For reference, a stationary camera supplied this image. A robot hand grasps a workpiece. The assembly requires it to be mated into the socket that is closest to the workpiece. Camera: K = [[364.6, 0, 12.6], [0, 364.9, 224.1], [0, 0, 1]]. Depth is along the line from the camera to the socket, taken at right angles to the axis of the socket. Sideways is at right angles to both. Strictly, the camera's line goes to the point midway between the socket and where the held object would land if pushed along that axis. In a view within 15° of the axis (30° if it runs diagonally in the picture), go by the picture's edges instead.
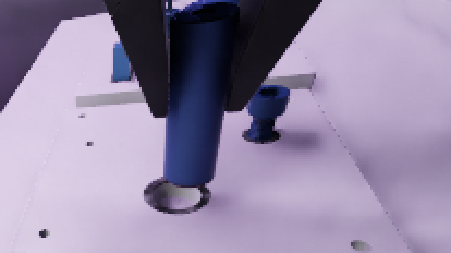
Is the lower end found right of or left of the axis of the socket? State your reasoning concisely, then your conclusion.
Lower end at [188, 175], socket at [175, 194]
Gap along the axis ≈ 10.7 mm
Pushed straight in, it lands at [185, 200]
Its miss has a component of 10.3 px right
Scale that way ≈ 3.08 px/mm
Offset = 10.3 / 3.08 = 3.3 mm
=> right
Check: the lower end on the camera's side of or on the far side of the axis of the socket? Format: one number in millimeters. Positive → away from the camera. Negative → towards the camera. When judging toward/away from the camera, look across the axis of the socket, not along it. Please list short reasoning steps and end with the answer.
Lower end at [188, 175], socket at [175, 194]
Gap along the axis ≈ 10.7 mm
Pushed straight in, it lands at [185, 200]
Its miss has a component of 5.6 px towards the camera
Scale that way ≈ 1.75 px/mm
Offset = 5.6 / 1.75 = 3.2 mm
=> -3.2
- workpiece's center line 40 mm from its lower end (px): [200, 49]
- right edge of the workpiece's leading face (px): [214, 175]
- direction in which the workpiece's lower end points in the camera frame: [0.22, 0.75, 0.63]
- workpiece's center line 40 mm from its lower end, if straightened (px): [200, 50]
